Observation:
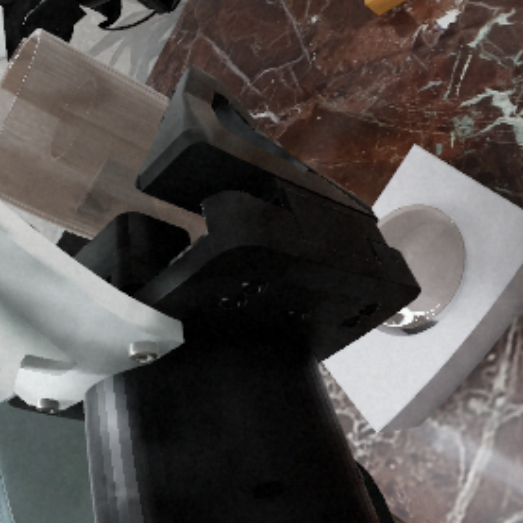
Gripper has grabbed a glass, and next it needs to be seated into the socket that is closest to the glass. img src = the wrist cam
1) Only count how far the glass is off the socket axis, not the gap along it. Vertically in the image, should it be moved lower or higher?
Lower

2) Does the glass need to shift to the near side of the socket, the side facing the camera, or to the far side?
far

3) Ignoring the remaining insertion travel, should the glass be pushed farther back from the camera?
Yes.

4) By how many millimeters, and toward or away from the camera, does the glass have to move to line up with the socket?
5 mm away from the camera.
